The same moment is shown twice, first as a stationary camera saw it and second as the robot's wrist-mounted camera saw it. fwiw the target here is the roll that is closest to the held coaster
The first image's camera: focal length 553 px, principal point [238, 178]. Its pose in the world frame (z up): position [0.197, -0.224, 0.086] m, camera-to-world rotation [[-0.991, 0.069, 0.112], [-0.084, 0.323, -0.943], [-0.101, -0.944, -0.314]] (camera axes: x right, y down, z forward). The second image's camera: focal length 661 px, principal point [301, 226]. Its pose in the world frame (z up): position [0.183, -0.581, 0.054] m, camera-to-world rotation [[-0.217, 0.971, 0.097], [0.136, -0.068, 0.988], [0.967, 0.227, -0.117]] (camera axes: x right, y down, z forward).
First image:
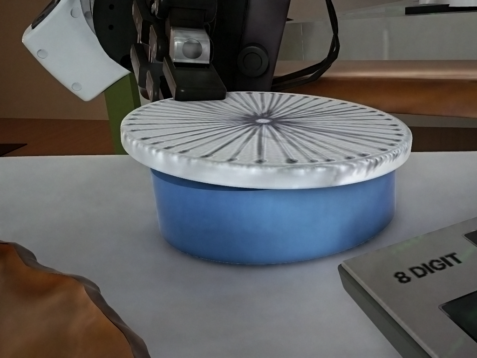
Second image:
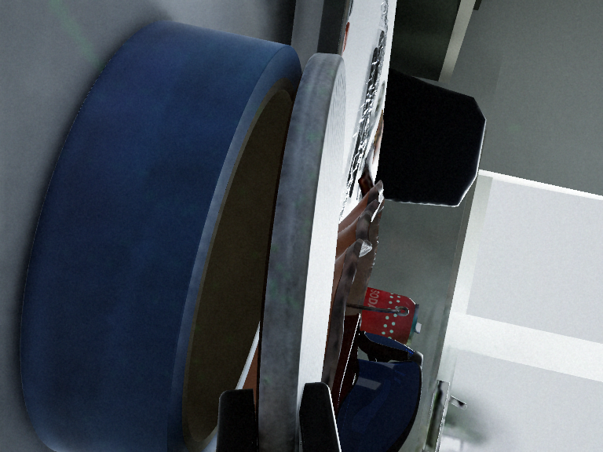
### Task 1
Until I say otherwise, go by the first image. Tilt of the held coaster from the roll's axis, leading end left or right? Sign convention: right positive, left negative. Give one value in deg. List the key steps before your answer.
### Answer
Leading end at [264, 140]
10 mm back along its center line: [265, 114]
If it were straight, that would be at [262, 113]
The difference has a component of 3.5 px right
At about 2.77 px/mm, that's 3.5 / 2.77 = 1.3 mm
Its back end leans asin(1.3 / 10) = 7° that way, so its leading end points left
Answer: -7
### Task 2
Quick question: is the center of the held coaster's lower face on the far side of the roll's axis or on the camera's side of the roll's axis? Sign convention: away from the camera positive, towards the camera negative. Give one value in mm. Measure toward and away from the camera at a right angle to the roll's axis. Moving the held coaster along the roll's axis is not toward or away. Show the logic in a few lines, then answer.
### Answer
The first image: leading end at [264, 140], roll at [270, 149]
The second image: leading end at [293, 268], roll at [249, 264]
Let g be the gap along the axis, d the offset away from the first image's camera, and s the offset to the right in the first image
s ≈ -2.0 mm
In the first image it looks 3.3 mm out along the axis: 0.96 g + 0.27 d = 3.3
In the second image it looks 10.7 mm out along the axis: 0.98 g - 0.17 d - 0.04 s = 10.7
Solving: g = 8.0 mm, d = -16.3 mm
Answer: -16.3
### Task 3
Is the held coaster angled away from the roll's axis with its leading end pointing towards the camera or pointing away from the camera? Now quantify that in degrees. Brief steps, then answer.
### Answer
If it were straight, the held coaster would be seen about 75° from end-on
It's seen about 73° from end-on
Its back end leans 75 - 73 = 2° towards the camera, so its leading end points away from the camera
Answer: 2° away
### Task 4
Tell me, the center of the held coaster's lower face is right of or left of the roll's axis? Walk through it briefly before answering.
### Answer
Leading end at [264, 140], roll at [270, 149]
Gap along the axis ≈ 7.9 mm
Pushed straight on, it lands at [266, 161]
Its miss has a component of 5.1 px left
Scale that way ≈ 2.6 px/mm
Offset = 5.1 / 2.6 = 2.0 mm
Answer: left
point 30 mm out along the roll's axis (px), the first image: [263, 73]
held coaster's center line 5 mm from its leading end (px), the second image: [313, 270]
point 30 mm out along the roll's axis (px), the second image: [381, 296]
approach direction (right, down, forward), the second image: [-0.97, -0.23, 0.12]
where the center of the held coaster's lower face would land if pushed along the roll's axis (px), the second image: [262, 260]
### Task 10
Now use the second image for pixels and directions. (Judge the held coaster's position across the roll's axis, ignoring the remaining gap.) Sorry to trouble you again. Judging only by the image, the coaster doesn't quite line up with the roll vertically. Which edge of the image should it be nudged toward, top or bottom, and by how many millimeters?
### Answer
Bottom, 1.7 mm
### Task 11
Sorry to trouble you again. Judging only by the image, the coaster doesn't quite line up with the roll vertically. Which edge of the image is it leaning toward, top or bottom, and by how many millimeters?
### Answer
Top, 1.7 mm
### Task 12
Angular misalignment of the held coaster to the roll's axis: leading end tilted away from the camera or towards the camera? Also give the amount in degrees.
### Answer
0°
